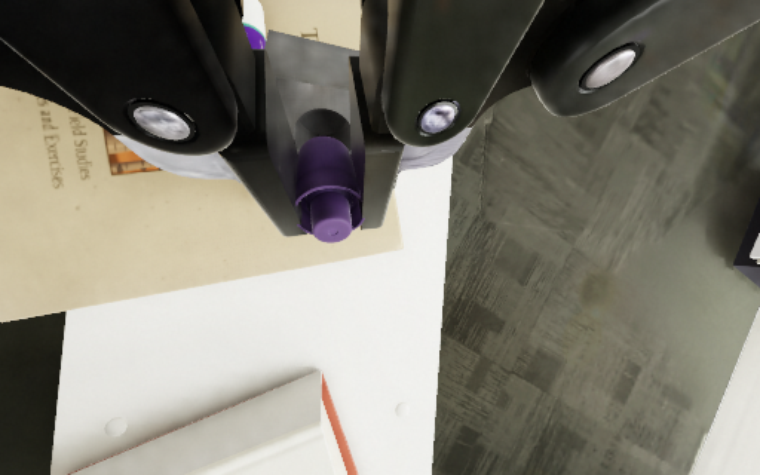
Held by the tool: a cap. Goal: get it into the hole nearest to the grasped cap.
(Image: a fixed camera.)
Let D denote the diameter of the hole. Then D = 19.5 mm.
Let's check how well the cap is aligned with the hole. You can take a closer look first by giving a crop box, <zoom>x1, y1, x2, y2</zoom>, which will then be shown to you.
<zoom>220, 70, 470, 320</zoom>
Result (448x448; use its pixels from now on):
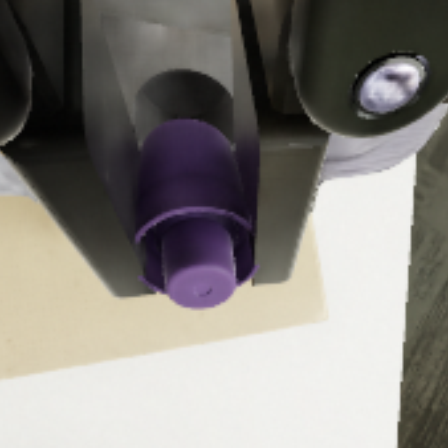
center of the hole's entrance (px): [187, 122]
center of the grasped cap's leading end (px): [188, 161]
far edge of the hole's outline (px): [191, 165]
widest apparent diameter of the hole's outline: 109 px
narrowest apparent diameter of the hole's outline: 95 px
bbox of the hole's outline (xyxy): [131, 69, 239, 165]
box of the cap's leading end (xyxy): [139, 117, 234, 199]
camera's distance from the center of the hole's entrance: 8.4 cm
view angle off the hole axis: 33°
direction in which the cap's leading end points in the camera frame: [-0.20, -0.78, 0.59]
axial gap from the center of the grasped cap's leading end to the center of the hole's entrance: 0.0109 m
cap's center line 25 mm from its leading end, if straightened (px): [198, 278]
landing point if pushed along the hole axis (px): [185, 123]
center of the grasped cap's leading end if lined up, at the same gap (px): [190, 160]
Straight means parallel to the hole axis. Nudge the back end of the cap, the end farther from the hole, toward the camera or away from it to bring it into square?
Away from it
